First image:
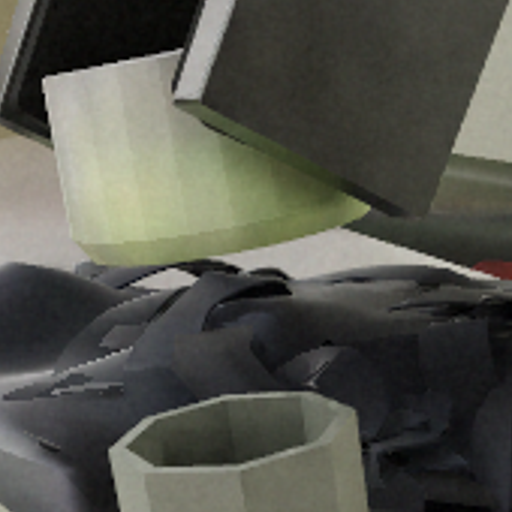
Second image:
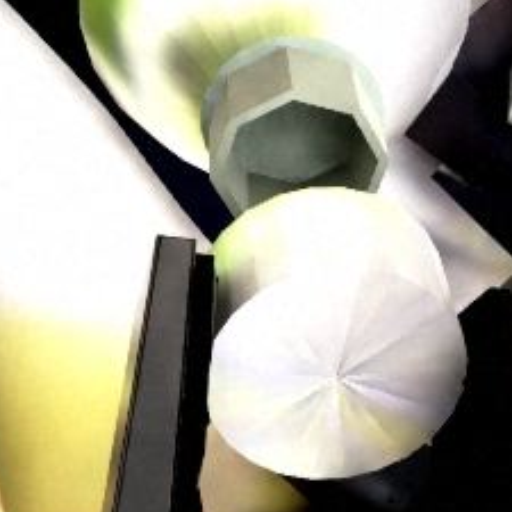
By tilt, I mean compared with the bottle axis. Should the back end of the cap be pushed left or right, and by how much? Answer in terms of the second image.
Left, 3°

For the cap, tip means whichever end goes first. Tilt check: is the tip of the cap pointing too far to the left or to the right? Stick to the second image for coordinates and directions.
left

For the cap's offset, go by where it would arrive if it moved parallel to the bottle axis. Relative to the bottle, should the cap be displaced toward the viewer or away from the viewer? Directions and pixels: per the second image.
Toward the viewer

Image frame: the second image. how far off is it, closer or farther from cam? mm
farther, 4.4 mm
